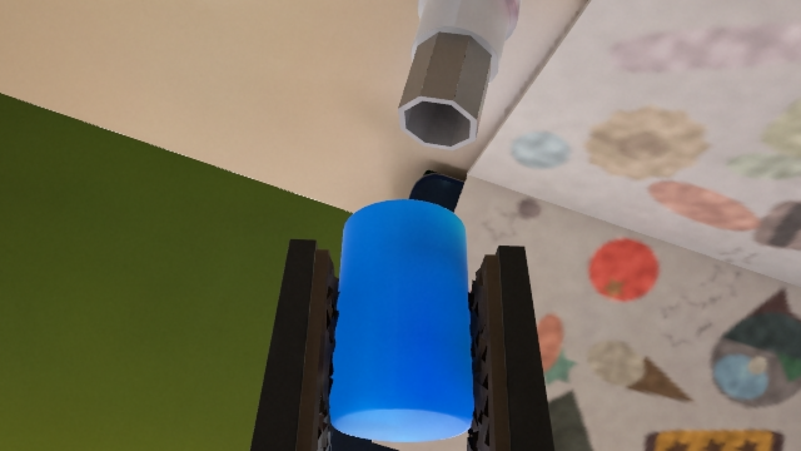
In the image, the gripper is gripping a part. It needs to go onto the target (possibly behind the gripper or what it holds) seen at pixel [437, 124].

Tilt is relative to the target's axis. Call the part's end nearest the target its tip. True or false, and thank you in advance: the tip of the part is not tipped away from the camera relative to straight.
False

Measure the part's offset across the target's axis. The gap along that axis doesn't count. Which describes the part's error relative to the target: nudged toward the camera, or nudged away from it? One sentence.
It's nudged toward the camera.

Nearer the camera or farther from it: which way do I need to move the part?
Farther from it.

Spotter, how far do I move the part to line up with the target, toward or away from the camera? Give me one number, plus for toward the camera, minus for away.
-3.1 mm

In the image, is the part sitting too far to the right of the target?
No

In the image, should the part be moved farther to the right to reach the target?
Yes

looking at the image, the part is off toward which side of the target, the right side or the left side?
the left side

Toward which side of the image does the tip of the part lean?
Left

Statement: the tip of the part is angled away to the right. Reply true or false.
false

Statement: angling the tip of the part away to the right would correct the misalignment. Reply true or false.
true
